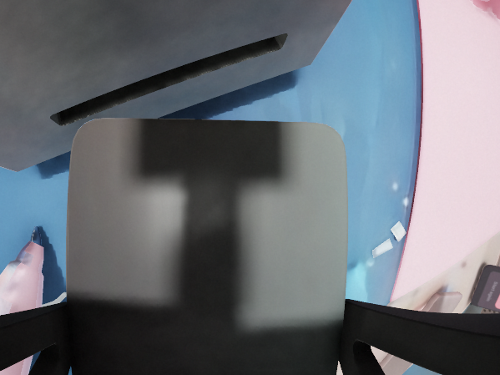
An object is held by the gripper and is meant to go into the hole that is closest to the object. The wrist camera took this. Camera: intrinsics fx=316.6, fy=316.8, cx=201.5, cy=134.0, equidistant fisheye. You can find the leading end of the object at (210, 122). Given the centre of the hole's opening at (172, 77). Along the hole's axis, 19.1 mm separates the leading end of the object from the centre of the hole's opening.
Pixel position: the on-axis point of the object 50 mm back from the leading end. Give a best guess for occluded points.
(206, 297)
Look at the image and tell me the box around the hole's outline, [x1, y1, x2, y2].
[47, 32, 289, 127]
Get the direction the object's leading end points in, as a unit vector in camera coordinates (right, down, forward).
[0.02, -0.97, 0.22]
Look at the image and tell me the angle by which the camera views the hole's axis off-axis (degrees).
64 deg
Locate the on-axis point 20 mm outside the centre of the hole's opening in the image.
(194, 134)
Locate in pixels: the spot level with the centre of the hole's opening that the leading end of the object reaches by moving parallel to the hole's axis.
(187, 67)
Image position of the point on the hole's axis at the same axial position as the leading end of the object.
(193, 131)
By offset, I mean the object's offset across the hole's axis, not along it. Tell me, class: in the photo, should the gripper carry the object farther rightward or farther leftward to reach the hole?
It should carry it farther leftward.
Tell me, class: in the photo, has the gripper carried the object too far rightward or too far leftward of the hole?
It has carried it too far rightward.
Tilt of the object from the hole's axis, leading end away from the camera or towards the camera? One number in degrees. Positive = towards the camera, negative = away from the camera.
0
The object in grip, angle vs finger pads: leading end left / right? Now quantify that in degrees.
0 deg
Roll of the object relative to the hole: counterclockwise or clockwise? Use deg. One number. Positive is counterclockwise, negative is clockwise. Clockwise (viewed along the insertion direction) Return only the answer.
1
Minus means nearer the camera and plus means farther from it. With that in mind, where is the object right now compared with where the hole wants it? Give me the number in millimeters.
-2.9 mm
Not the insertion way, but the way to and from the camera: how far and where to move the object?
2.9 mm farther from the camera
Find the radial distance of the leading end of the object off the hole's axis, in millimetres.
6.3 mm
